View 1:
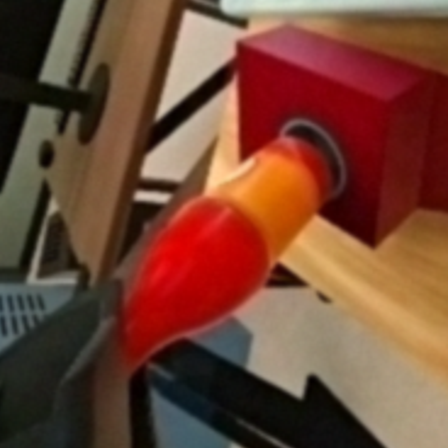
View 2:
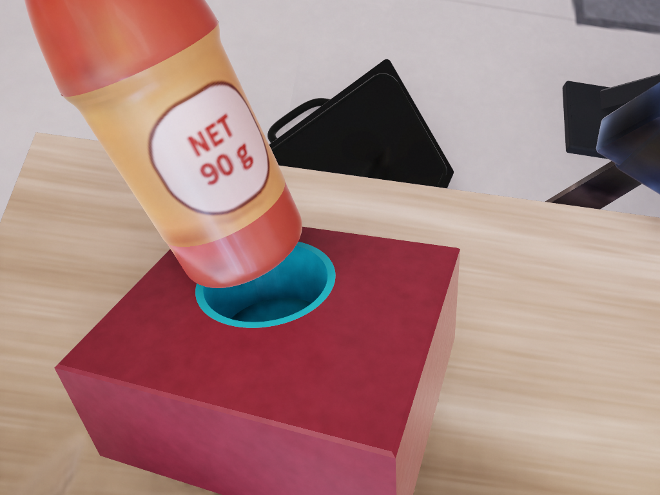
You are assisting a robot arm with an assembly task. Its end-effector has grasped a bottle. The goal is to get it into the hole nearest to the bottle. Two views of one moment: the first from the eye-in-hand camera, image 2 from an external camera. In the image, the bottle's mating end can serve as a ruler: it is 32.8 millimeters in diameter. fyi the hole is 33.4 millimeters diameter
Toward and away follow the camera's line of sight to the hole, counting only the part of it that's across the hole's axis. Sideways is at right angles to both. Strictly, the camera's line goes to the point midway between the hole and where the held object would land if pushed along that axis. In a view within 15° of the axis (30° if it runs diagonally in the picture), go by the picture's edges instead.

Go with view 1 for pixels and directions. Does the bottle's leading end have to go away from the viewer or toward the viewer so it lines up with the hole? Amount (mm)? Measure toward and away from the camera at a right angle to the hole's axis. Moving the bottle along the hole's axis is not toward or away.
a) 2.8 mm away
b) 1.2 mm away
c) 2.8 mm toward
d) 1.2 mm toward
a
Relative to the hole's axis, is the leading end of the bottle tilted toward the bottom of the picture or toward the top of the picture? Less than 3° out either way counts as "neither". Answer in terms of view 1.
up
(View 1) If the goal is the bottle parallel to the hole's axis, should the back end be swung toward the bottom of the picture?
no
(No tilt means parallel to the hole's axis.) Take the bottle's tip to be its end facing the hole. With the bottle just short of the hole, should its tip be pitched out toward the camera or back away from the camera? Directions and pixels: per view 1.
Out toward the camera
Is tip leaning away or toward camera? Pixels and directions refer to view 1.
away
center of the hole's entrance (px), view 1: [310, 160]
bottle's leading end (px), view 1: [299, 169]
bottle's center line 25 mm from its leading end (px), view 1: [267, 201]
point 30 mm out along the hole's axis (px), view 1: [258, 193]
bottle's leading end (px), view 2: [249, 252]
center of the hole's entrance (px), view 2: [265, 279]
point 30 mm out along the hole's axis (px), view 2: [247, 181]
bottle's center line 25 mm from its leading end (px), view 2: [204, 170]
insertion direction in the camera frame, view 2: [0.08, 0.81, 0.58]
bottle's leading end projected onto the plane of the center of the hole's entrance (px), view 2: [254, 281]
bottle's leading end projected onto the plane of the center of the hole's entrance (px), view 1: [314, 159]
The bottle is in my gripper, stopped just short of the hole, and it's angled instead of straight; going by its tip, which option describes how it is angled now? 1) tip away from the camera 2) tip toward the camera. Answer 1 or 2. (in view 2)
2
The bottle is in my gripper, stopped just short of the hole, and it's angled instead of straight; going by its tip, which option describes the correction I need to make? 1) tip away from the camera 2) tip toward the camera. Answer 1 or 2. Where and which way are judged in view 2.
1
